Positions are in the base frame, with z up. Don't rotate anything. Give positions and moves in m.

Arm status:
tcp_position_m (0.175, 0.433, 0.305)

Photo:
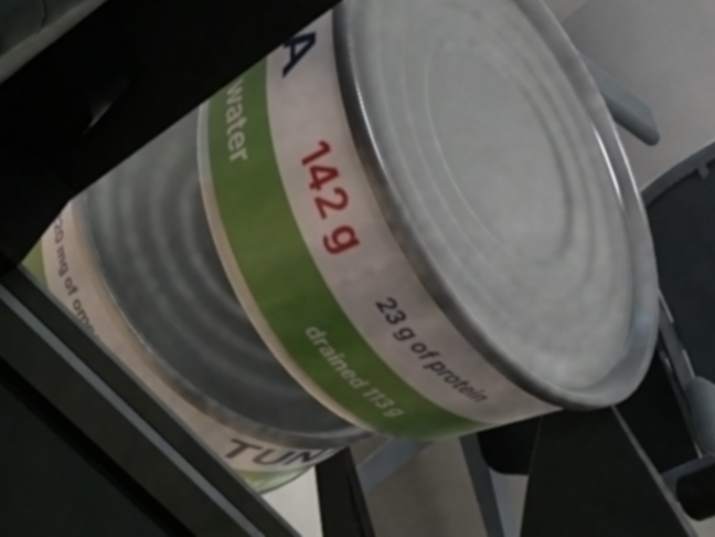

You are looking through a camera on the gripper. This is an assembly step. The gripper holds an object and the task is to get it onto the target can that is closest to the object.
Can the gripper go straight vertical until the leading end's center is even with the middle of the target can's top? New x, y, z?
(0.175, 0.433, 0.286)
